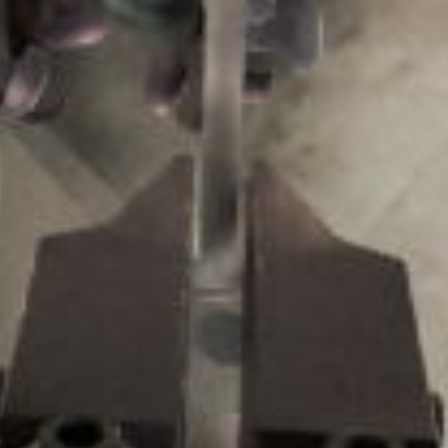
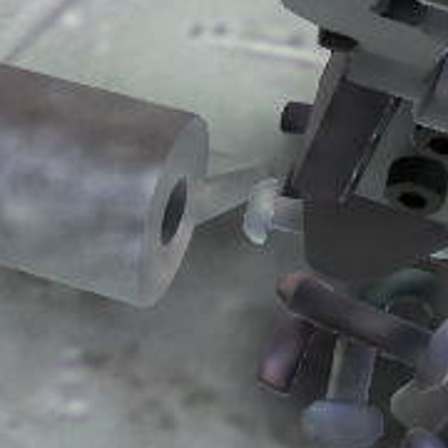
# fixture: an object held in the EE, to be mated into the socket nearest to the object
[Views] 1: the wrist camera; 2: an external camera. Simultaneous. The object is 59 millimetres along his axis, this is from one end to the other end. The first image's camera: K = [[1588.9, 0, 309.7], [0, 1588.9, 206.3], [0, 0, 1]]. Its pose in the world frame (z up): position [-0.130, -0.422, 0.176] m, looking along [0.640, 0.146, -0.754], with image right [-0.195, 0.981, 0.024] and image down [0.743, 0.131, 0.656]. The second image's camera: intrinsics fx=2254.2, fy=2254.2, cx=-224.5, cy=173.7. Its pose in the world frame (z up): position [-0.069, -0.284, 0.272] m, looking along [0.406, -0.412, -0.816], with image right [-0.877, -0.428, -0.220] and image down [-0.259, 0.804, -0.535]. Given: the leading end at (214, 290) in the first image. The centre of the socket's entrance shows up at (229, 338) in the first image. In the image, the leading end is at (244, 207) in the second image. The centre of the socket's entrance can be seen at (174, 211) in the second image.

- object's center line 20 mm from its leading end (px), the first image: (219, 138)
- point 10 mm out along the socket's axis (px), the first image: (244, 272)
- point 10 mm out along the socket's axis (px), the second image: (260, 235)
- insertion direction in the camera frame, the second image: [-0.88, -0.26, 0.41]
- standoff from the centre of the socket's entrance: 7.2 mm
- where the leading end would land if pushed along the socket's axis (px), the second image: (182, 190)
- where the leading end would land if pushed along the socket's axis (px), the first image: (204, 336)
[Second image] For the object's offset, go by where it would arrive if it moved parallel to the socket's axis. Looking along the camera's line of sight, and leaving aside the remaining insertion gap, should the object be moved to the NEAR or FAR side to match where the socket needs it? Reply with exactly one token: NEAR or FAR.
NEAR
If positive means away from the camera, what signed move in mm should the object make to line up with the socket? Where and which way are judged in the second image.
-1.2 mm
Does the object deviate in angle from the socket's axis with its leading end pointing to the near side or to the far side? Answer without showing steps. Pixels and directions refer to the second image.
near side
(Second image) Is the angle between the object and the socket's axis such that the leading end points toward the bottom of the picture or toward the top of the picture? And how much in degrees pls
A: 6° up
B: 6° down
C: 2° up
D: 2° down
B
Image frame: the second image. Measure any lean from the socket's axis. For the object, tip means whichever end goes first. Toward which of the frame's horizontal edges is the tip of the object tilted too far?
Toward the bottom edge
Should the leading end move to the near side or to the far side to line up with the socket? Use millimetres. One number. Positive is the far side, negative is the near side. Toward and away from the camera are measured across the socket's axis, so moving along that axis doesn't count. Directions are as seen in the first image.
+0.6
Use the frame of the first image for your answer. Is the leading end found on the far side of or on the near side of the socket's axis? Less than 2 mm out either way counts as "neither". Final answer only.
neither
